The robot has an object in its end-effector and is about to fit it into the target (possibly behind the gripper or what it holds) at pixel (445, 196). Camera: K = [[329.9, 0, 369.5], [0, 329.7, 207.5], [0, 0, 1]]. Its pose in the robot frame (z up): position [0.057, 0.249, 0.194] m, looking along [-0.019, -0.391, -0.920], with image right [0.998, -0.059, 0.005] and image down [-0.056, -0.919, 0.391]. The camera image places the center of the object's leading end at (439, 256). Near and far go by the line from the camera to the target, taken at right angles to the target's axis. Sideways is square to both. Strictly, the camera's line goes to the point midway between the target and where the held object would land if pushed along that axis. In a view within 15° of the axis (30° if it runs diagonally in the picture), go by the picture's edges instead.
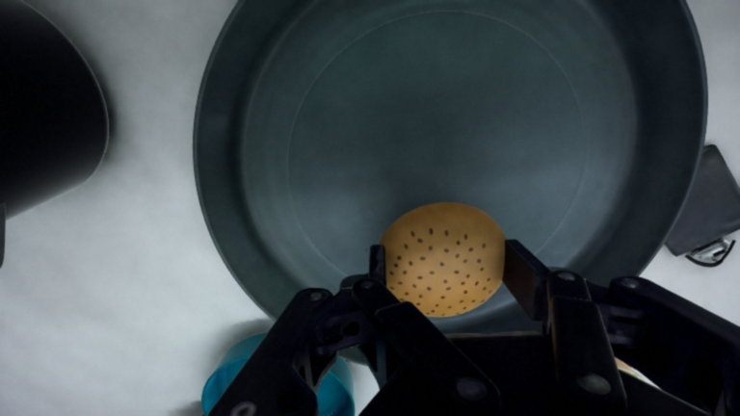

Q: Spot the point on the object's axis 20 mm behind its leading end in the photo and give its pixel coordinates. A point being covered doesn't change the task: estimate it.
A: (448, 280)
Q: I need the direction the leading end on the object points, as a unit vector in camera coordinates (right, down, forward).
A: [-0.03, -0.45, 0.89]
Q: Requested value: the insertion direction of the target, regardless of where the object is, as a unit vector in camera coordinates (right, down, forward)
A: [0.00, -0.39, 0.92]
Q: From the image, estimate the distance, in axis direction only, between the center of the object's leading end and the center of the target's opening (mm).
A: 5.4 mm
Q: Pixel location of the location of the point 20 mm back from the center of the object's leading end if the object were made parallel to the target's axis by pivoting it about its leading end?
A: (447, 278)
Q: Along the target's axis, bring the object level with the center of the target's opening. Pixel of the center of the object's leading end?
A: (437, 251)
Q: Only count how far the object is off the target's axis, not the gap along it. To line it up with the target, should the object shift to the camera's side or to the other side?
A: the camera's side
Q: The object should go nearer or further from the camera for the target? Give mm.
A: Nearer, 28.2 mm.
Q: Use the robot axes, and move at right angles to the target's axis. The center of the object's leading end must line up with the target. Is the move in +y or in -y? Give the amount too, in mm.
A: +y, 32.0 mm
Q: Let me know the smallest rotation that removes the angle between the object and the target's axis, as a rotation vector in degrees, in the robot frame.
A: [-4, -1, 0]
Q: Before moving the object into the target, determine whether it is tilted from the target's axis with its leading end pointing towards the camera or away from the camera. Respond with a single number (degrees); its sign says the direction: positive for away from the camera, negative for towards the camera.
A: -4
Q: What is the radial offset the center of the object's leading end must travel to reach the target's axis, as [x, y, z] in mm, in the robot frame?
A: [3.1, 32.0, 0.0]
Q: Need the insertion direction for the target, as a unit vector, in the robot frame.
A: [0.00, 0.00, -1.00]
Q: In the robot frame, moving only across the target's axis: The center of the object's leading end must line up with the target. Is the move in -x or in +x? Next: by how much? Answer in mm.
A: +x, 3.1 mm
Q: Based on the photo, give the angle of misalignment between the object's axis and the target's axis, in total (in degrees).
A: 4°
